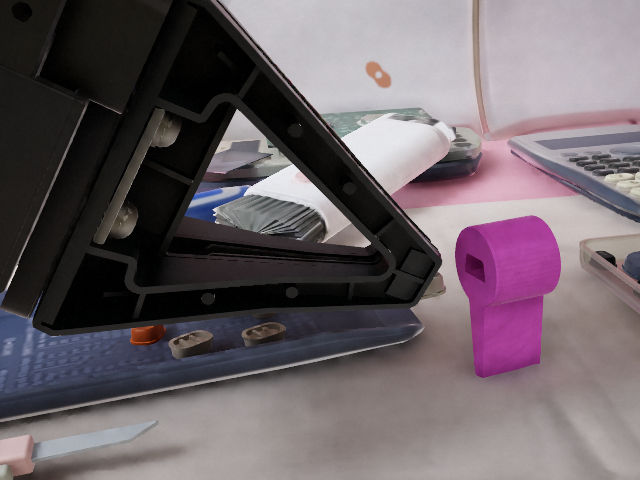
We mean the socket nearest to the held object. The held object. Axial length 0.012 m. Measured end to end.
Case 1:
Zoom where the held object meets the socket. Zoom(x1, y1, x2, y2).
zoom(400, 220, 500, 320)
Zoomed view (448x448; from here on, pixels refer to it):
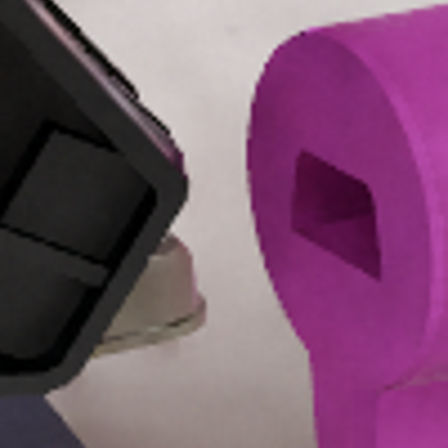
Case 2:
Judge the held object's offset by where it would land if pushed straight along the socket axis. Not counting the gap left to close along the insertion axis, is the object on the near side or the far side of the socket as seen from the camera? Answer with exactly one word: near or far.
far
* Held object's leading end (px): (190, 263)
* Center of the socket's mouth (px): (335, 211)
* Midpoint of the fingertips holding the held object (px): (66, 203)
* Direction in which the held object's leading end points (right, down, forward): [0.94, -0.19, 0.28]
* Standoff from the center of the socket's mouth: 6.2 mm
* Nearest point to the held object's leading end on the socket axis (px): (228, 232)
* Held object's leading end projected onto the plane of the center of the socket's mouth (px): (294, 242)
